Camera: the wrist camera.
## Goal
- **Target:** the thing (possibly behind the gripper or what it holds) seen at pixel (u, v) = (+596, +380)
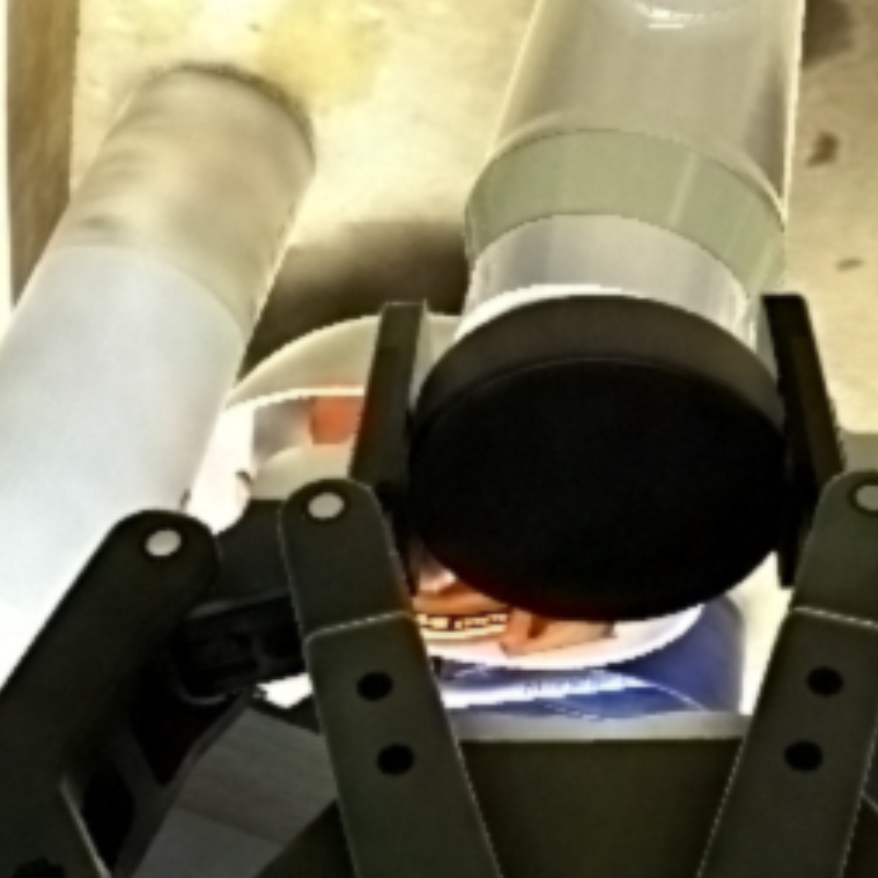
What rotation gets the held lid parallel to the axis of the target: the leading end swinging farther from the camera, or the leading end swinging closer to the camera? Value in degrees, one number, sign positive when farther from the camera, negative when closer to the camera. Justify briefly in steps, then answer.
If it were straight, the held lid would be seen about 57° from end-on
It's seen about 44° from end-on
Its back end leans 57 - 44 = 13° closer to the camera, so its leading end points farther from the camera
=> -13
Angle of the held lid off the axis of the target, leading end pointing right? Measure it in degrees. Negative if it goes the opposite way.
-7
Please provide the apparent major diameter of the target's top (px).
295
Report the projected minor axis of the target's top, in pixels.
172
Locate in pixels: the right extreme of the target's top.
[742, 410]
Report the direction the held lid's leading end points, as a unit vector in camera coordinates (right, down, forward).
[0.06, -0.66, 0.75]
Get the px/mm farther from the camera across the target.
4.2
